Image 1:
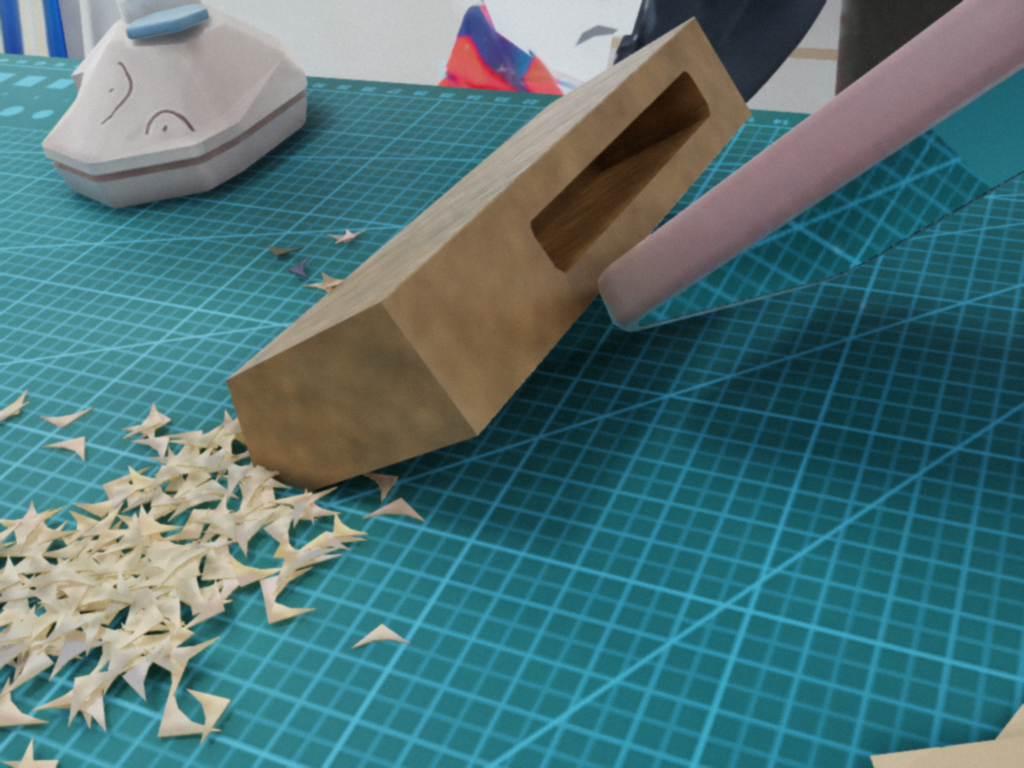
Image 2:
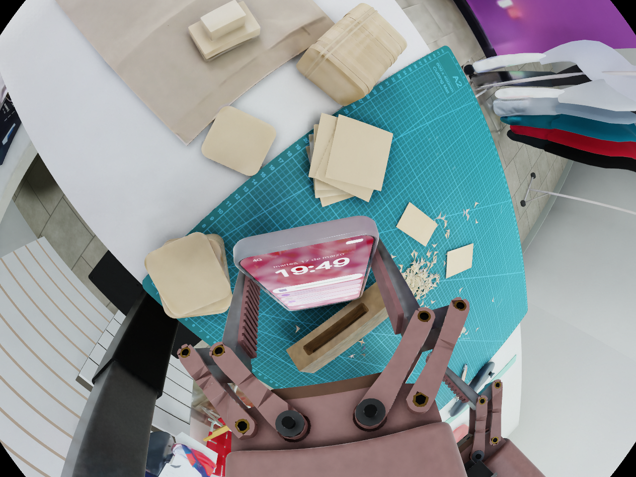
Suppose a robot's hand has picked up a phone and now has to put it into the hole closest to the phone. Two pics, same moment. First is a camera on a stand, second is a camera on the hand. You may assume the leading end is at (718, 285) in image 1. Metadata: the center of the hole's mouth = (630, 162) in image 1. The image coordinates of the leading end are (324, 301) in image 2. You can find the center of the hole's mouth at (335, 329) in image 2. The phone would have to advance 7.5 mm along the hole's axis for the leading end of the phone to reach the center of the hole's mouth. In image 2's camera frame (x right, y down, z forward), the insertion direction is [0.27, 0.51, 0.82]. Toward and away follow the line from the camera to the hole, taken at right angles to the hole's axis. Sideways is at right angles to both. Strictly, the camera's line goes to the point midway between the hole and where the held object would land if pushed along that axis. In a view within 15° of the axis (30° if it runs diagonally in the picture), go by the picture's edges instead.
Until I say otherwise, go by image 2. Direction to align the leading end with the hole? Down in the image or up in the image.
Down
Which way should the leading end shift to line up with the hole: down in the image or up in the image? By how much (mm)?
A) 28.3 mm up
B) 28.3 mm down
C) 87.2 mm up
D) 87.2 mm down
B
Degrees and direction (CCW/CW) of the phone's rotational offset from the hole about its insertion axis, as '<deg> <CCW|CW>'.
25.8 CW
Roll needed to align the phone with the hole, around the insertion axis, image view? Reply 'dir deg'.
ccw 25.8
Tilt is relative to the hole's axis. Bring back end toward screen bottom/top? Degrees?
Toward screen top, 6.5°
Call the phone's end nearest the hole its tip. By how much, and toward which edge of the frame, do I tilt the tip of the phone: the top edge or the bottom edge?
6.5° toward the bottom edge
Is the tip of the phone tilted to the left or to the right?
The tip is tilted to the left.
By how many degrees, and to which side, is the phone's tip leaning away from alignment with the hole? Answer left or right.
10.3 degrees, left
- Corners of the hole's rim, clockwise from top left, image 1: (527, 225), (686, 68), (712, 112), (562, 277)
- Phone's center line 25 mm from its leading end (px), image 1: (807, 228)
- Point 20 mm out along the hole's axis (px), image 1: (708, 121)
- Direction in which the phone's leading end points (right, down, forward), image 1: [-0.51, 0.35, 0.79]
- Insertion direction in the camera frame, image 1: [-0.67, 0.25, 0.70]
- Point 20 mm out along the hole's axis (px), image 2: (331, 325)
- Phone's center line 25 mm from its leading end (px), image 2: (322, 295)
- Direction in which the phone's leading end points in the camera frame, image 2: [0.09, 0.43, 0.90]
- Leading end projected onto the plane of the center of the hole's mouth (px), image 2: (325, 303)
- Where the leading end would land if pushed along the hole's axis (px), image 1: (689, 296)
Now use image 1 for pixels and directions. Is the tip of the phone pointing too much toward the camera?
No
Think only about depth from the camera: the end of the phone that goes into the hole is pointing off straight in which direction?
Away from the camera
